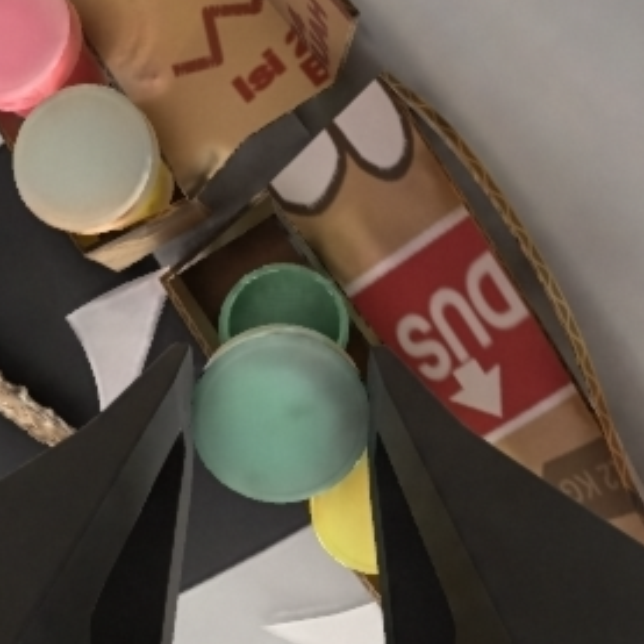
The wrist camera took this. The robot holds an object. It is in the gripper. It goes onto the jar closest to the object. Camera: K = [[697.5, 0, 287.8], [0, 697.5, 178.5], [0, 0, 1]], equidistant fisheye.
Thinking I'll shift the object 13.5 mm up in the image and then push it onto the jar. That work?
Not yet. Tilt the object's tail end 6 degrees up in the image, pivoting on its leading end. Then make that move, and push it straight on.
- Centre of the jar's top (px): (283, 328)
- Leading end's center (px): (280, 407)
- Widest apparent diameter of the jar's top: 130 px
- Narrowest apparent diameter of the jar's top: 128 px
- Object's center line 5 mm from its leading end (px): (280, 415)
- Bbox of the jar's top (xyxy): [218, 264, 348, 392]
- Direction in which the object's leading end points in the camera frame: [0.00, 0.04, 1.00]

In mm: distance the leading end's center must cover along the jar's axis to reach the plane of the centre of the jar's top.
Hard to tell from nearly end-on: about 3 to 18 mm. A side view would settle it.
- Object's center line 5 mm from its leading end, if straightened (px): (280, 412)
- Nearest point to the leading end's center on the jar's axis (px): (282, 332)
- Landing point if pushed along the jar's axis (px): (281, 397)
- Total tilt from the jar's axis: 6 degrees
